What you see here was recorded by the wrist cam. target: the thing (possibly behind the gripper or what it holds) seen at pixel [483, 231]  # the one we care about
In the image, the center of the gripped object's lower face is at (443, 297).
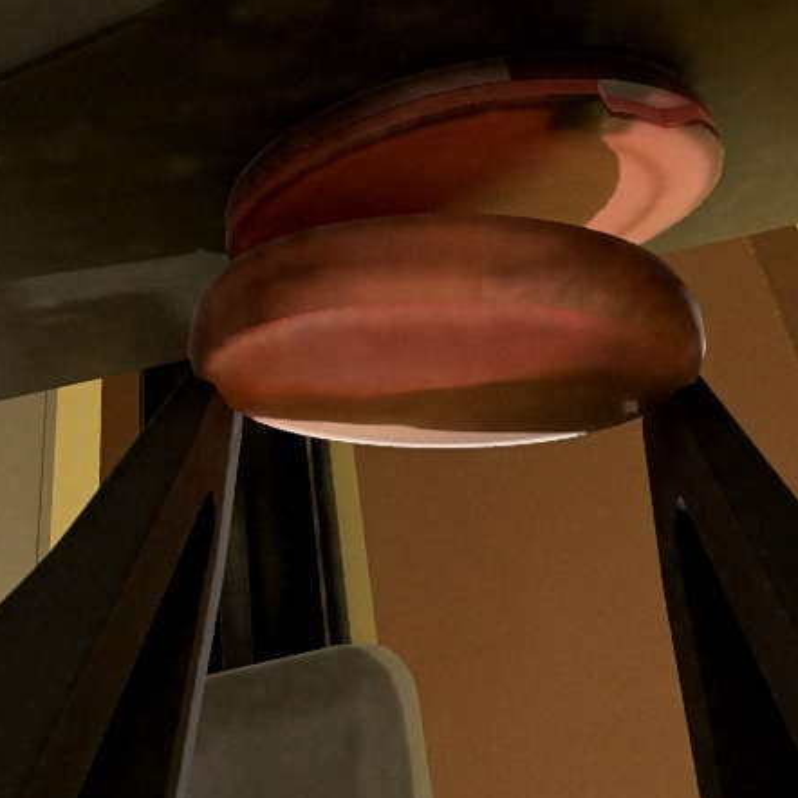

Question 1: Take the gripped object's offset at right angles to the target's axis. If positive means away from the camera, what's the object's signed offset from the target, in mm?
-5 mm
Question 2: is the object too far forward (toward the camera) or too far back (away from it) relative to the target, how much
too far forward, 5 mm
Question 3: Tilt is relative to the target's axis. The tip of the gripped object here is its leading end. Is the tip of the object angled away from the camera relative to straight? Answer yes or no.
yes
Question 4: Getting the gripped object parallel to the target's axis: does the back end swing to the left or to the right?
right
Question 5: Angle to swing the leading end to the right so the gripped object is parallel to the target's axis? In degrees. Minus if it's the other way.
-11
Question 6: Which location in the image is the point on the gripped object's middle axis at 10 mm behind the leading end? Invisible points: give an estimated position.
(443, 386)
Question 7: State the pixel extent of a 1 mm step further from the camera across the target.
2.7
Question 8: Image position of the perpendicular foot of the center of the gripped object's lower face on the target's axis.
(499, 298)
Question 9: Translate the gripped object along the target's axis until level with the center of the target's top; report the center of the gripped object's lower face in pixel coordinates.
(429, 228)
